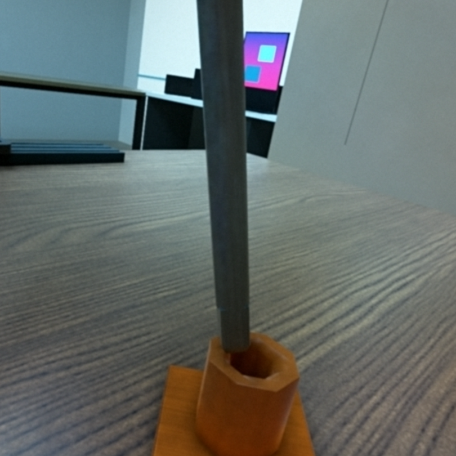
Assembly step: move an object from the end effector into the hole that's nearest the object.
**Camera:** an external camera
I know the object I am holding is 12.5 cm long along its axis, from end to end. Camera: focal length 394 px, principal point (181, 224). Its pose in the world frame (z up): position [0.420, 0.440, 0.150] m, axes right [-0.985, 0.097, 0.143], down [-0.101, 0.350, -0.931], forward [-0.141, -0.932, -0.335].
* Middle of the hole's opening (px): (253, 356)
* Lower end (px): (234, 345)
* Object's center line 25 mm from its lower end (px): (230, 272)
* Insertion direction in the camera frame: [-0.14, 0.93, 0.33]
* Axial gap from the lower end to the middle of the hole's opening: 3.5 mm
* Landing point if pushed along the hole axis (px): (231, 355)
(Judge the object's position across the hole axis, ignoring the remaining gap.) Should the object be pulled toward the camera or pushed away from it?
pushed
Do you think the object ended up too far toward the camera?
Yes
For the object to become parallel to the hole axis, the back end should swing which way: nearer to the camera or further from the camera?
Further
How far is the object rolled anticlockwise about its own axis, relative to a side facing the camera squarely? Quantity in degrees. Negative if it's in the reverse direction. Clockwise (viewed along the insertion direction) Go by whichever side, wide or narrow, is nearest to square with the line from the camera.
10
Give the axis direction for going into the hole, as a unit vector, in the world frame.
[0.00, 0.00, -1.00]
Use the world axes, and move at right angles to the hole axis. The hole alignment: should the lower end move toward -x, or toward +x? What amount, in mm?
6.6 mm -x
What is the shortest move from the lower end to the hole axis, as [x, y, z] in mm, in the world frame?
[-6.6, 0.0, 0.0]
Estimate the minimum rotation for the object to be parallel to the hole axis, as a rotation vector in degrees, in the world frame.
[3, -13, 0]
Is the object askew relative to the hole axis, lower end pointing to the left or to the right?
Right
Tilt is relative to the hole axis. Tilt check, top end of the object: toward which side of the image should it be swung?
Right
